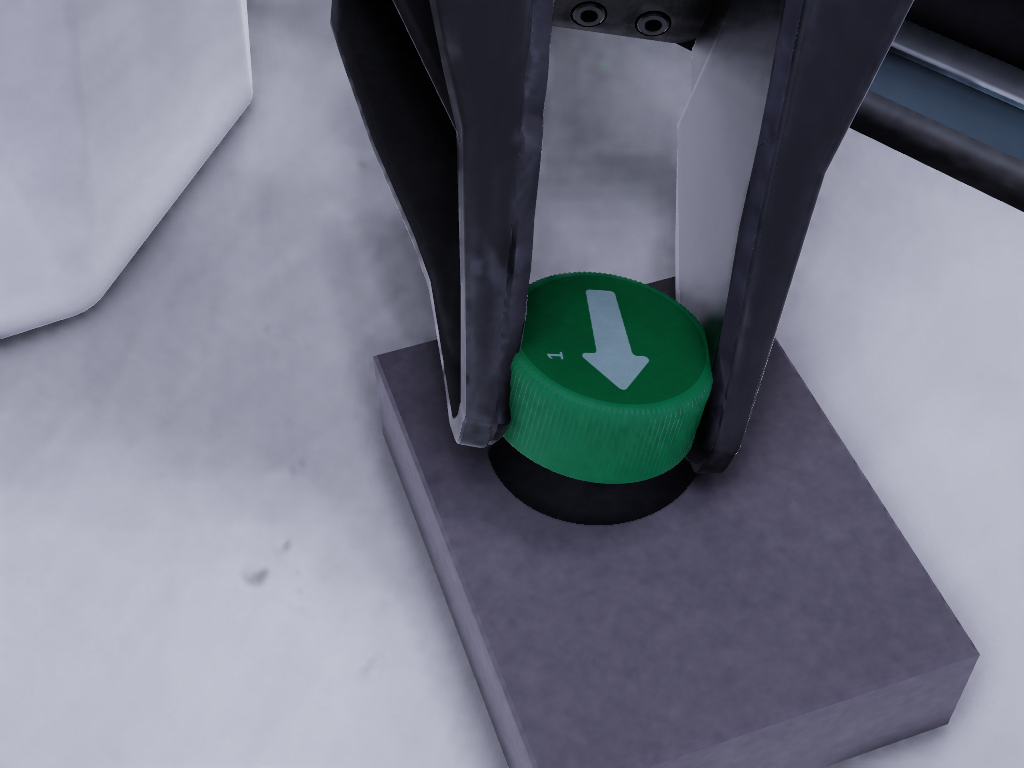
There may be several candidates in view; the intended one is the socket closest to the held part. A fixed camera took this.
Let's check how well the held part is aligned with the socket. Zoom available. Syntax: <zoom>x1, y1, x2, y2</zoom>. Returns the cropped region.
<zoom>370, 270, 770, 670</zoom>
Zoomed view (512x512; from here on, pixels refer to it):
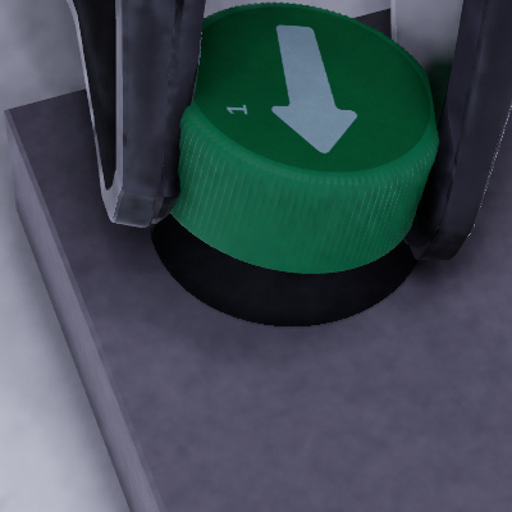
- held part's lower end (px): (282, 173)
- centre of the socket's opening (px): (287, 212)
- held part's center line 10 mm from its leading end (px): (302, 104)
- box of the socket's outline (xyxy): [148, 108, 427, 326]
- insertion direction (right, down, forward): [0.01, 0.65, 0.76]
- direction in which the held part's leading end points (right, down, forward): [-0.17, 0.73, 0.66]
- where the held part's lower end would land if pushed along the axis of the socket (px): (280, 231)
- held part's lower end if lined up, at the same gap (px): (290, 153)
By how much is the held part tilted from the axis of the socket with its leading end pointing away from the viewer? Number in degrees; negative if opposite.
-8
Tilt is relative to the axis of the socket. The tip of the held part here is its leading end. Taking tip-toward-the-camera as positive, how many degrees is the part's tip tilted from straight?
8 degrees
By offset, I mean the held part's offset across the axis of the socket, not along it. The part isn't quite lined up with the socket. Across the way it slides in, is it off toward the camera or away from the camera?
toward
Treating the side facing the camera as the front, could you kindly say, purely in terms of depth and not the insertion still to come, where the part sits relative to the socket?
In front of it
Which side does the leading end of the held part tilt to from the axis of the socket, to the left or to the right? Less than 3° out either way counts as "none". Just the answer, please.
left
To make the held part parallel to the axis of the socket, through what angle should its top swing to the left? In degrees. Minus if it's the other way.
10
